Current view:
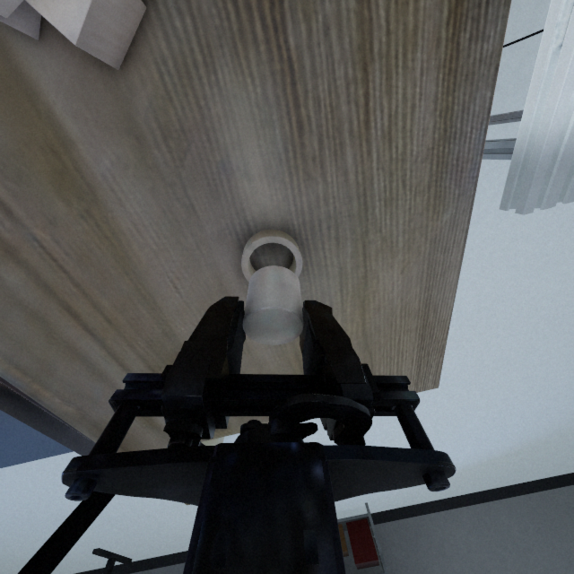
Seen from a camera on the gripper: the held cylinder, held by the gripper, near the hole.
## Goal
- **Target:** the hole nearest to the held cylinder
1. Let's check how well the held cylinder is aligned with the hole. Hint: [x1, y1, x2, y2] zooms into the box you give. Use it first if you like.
[210, 220, 350, 360]
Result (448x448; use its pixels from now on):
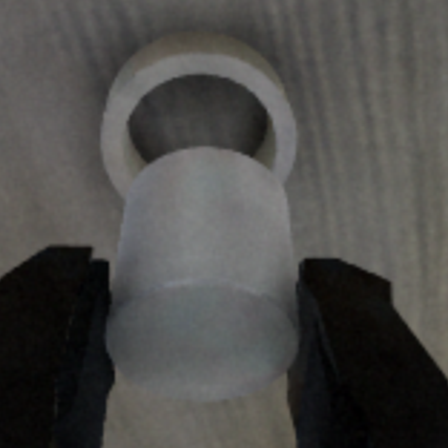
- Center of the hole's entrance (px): [200, 148]
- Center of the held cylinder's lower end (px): [207, 211]
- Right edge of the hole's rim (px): [276, 142]
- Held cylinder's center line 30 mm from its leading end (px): [203, 347]
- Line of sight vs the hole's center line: 25 degrees
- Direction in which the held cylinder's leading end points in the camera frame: [-0.02, -0.67, 0.74]
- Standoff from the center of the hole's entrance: 25.3 mm
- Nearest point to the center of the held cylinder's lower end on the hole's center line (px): [204, 209]
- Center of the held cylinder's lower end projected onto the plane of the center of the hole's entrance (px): [202, 150]
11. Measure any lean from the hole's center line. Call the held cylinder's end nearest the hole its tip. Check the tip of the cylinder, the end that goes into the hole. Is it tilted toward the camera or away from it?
Toward the camera
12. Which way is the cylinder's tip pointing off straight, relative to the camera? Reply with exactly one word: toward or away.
toward
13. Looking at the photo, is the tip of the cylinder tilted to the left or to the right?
To the right.
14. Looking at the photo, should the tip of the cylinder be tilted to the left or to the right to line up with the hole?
To the left.
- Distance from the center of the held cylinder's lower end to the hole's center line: 0.6 mm
